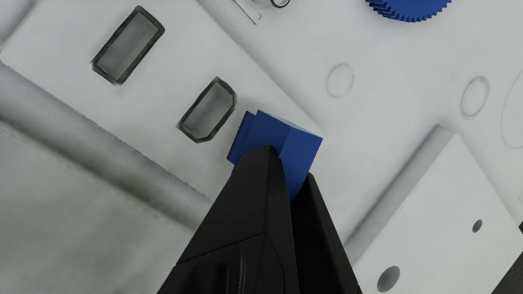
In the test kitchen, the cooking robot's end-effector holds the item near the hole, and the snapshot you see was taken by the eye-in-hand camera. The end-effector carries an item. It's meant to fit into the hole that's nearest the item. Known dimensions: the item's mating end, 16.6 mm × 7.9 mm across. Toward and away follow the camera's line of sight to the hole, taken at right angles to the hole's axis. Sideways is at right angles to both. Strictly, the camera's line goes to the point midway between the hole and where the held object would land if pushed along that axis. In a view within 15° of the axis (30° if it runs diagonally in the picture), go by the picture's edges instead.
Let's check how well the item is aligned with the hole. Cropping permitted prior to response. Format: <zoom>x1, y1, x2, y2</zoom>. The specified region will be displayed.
<zoom>140, 50, 340, 250</zoom>
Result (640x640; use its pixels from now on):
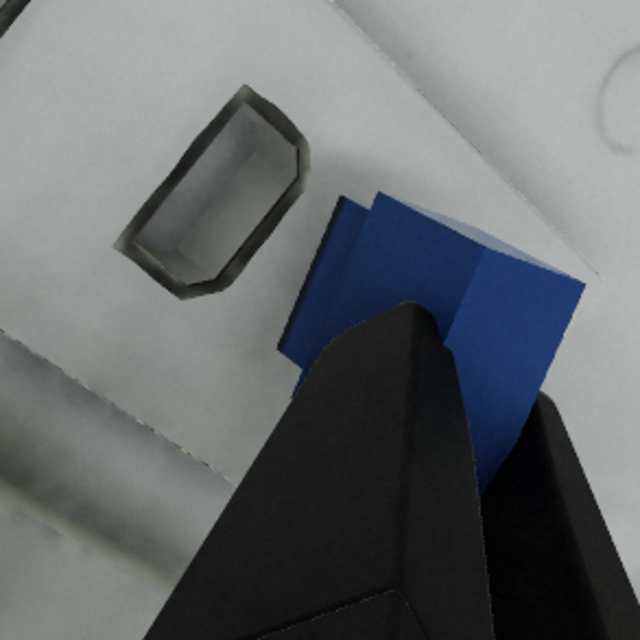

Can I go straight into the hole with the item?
No. Roll the item 18 degrees clockwise, as seen from its rear end. Shift the item 2.4 mm to the near side. Then slide it straight in.

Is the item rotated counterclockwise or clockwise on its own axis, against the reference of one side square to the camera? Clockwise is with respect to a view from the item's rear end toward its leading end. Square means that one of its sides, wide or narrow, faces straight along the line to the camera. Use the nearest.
counterclockwise

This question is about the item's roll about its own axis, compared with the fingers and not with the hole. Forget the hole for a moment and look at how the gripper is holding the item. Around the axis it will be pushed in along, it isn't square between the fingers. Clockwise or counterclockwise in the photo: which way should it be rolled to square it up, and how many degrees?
clockwise, 14 degrees

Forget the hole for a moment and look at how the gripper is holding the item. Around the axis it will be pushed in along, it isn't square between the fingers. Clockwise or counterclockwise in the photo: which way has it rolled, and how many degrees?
counterclockwise, 14 degrees

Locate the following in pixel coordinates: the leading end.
(339, 282)

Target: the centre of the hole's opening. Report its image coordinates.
(224, 201)

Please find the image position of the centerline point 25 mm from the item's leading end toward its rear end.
(481, 374)

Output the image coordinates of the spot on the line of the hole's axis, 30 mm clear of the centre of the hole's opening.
(357, 295)

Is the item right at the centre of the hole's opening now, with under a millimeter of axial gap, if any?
no

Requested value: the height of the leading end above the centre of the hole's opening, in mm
23.2 mm

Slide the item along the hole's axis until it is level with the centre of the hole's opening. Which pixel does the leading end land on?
(239, 211)

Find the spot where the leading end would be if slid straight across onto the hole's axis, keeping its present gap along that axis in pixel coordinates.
(323, 271)

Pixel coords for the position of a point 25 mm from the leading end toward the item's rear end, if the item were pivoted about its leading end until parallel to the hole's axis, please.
(480, 381)
